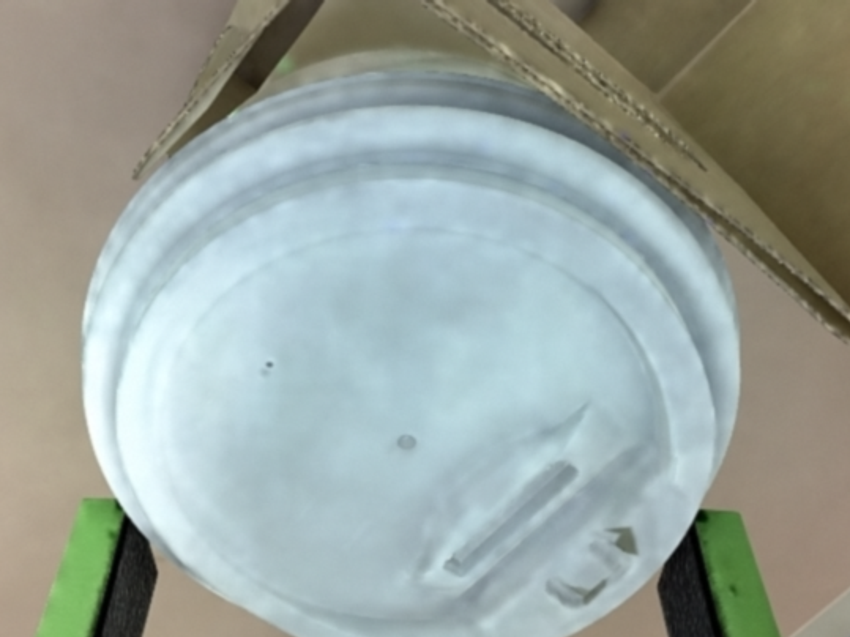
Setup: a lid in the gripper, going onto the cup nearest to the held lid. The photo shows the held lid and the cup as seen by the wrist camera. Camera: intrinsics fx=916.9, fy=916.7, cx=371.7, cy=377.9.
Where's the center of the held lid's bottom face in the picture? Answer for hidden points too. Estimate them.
[405, 397]

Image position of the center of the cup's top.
[402, 295]

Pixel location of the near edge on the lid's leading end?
[397, 70]

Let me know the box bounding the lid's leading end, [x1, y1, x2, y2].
[83, 71, 738, 613]

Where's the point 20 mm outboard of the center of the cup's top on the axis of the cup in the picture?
[403, 352]

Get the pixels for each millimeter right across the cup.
5.3

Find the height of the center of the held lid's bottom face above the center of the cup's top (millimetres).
44.4

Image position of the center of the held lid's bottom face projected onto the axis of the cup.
[405, 439]

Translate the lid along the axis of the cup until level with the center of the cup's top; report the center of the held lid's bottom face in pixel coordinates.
[402, 258]

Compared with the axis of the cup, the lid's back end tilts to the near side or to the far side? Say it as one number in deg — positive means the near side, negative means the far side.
0

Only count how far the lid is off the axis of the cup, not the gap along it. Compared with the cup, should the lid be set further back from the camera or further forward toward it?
Further back

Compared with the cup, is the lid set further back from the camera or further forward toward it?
Further forward

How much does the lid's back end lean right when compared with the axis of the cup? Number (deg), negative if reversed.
-1
